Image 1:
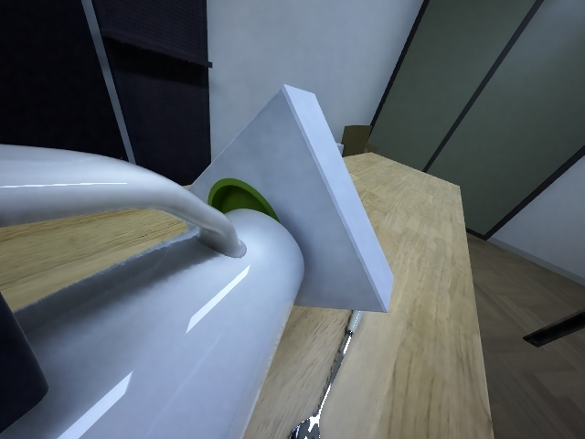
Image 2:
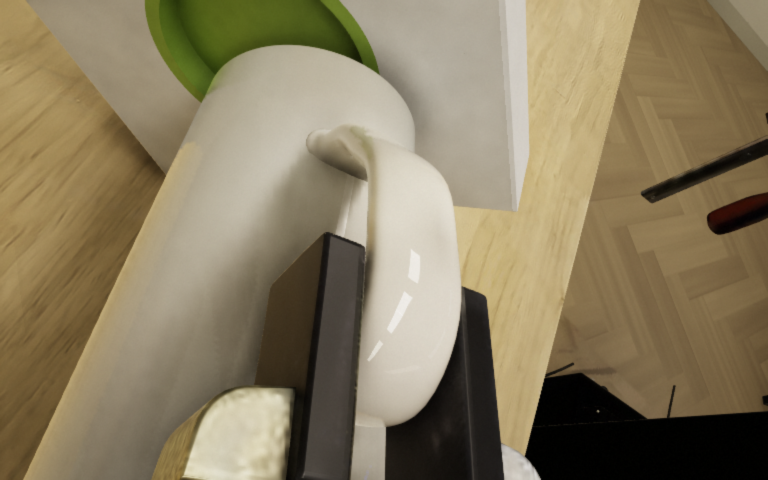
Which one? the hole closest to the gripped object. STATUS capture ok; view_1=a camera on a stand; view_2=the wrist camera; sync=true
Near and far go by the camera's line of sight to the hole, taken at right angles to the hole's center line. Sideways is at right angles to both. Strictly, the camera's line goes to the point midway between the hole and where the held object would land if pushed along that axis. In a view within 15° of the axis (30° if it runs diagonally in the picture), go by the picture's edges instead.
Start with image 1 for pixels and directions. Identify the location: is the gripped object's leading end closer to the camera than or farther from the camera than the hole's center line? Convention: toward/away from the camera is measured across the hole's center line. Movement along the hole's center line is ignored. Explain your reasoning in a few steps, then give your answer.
Image 1: leading end at (257, 254), hole at (242, 231)
Image 2: leading end at (313, 122), hole at (263, 62)
Let g be the gap along the axis, d the offset away from image 1's camera, and s the offset downward in image 1
s ≈ 19.9 mm
In image 1 it looks -0.7 mm out along the axis: 0.83 g + 0.55 d - 0.05 s = -0.7
In image 2 it looks 23.4 mm across the axis (right is positive): -0.56 d + 0.83 s = 23.4
Solving: g = 8.5 mm, d = -12.3 mm
Answer: closer
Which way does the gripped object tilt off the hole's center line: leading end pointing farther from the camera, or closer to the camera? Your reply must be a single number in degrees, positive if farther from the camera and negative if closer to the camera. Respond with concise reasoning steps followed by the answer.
If it were straight, the gripped object would be seen about 57° from end-on
It's seen about 50° from end-on
Its tail end leans 57 - 50 = 7° closer to the camera, so its leading end points farther from the camera
Answer: +7
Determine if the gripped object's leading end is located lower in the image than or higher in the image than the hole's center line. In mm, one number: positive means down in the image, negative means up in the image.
+19.9
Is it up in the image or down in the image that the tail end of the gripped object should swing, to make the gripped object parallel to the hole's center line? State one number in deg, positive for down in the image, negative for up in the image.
-6
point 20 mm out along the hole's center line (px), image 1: (220, 244)
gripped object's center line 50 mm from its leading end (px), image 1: (197, 319)
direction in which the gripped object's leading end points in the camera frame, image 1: [0.38, -0.42, 0.82]
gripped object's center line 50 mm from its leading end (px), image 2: (282, 253)
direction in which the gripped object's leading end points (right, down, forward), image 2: [0.12, -0.87, 0.48]
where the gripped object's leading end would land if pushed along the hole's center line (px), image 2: (322, 105)
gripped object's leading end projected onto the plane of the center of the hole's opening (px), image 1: (265, 248)
